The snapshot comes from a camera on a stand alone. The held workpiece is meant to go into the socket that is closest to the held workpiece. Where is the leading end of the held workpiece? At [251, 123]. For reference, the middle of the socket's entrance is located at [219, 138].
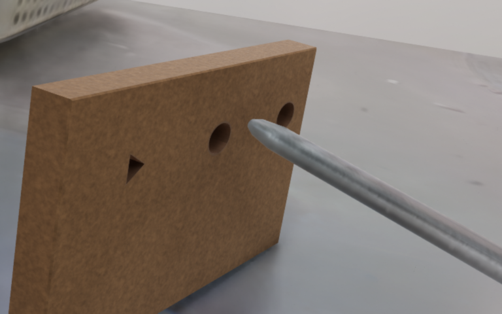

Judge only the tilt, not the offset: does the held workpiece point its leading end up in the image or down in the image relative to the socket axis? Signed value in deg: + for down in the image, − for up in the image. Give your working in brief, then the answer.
Leading end at [251, 123]
50 mm back along its center line: [348, 177]
If it were straight, that would be at [357, 157]
The difference has a component of 21.9 px down in the image
At about 2.47 px/mm, that's 21.9 / 2.47 = 8.9 mm
Its tail end leans asin(8.9 / 50) = 10° that way, so its leading end points up in the image
Final answer: -10
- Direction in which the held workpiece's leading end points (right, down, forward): [-0.79, -0.46, 0.42]
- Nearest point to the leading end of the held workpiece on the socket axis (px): [243, 146]
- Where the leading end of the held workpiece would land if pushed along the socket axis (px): [227, 115]
